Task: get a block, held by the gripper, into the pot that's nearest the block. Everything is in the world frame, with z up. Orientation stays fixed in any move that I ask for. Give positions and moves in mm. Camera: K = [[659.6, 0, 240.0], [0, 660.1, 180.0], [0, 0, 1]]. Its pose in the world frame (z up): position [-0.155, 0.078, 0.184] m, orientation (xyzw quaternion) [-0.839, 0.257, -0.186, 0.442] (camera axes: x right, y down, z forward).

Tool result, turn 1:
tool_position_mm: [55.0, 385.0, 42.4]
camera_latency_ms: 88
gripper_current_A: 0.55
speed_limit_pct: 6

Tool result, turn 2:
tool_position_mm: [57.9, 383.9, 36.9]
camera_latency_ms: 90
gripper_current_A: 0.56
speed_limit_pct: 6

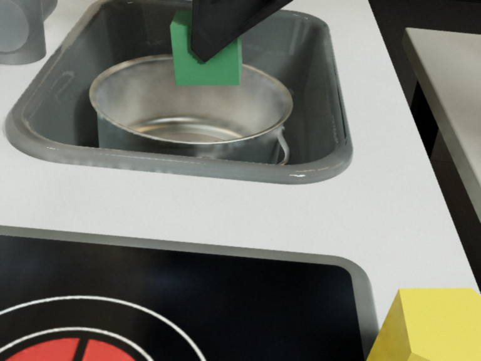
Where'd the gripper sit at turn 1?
[55.0, 385.0, 42.4]

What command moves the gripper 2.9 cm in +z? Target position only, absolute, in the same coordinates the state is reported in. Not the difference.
[57.9, 383.9, 65.9]
